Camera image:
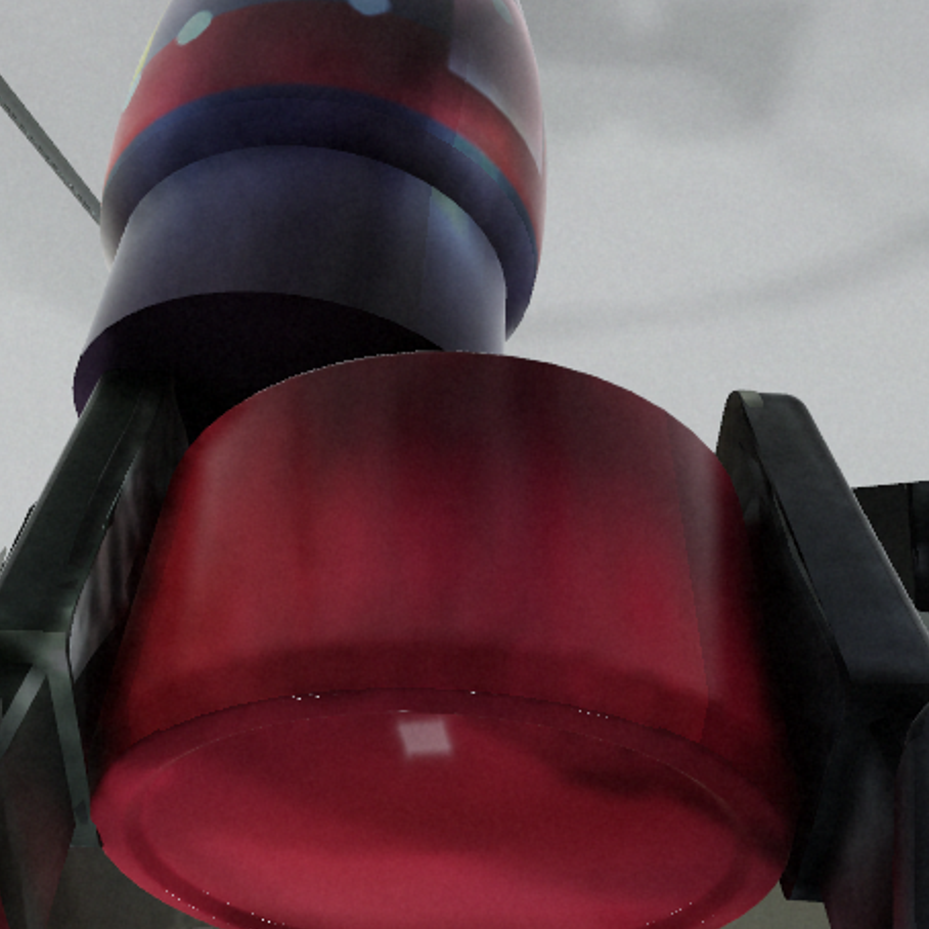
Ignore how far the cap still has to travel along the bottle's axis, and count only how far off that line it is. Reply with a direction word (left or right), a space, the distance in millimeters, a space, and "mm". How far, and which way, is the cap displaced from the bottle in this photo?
right 16 mm

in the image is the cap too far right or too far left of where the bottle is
too far right

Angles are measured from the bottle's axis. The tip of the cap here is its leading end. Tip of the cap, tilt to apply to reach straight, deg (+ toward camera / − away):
8°
